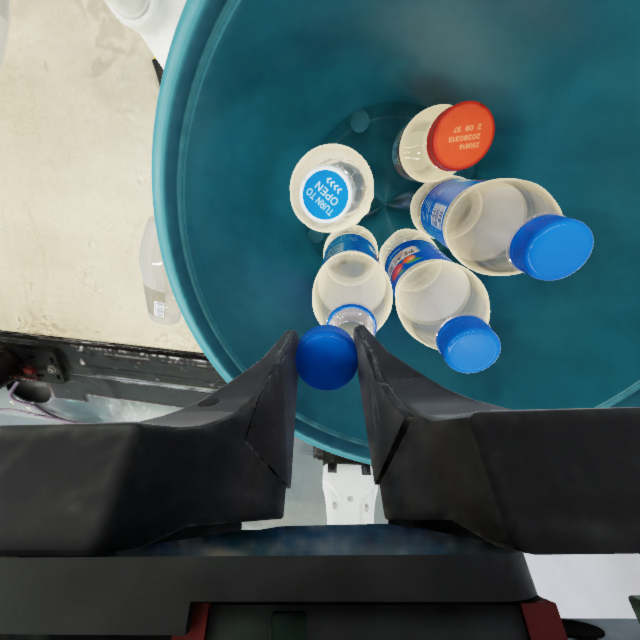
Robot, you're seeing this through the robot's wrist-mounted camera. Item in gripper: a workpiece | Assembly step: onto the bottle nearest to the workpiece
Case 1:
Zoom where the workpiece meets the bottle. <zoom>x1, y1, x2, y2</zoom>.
<zoom>230, 270, 400, 440</zoom>
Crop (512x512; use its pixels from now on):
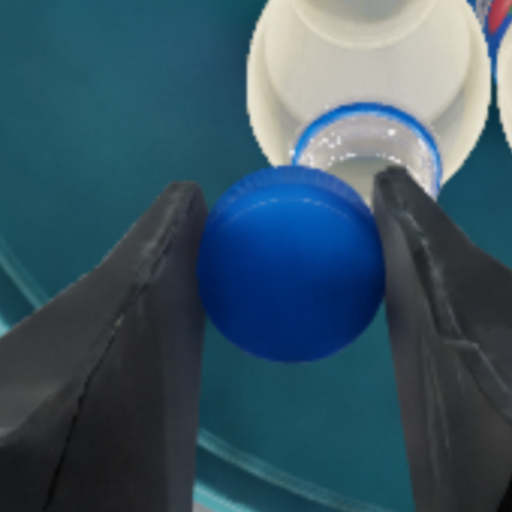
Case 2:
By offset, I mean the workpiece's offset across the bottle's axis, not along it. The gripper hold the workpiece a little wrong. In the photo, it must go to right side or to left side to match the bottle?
Right side
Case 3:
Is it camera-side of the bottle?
Yes.
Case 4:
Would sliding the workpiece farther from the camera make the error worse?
No
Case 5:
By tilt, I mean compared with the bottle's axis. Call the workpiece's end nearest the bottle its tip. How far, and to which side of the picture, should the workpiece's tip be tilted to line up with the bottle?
4° to the right
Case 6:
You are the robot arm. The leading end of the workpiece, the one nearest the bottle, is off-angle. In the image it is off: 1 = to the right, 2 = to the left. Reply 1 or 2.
2
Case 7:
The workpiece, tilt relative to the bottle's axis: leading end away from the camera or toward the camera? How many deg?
Away, 14 degrees
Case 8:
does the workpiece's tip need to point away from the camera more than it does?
no
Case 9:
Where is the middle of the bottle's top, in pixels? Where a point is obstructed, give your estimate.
[366, 206]
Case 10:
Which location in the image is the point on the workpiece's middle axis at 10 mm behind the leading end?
[291, 273]
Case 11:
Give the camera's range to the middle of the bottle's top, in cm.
16.8 cm
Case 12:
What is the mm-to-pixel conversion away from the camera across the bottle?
4.5
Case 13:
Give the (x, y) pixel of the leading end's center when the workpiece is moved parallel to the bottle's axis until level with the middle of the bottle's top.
[298, 190]
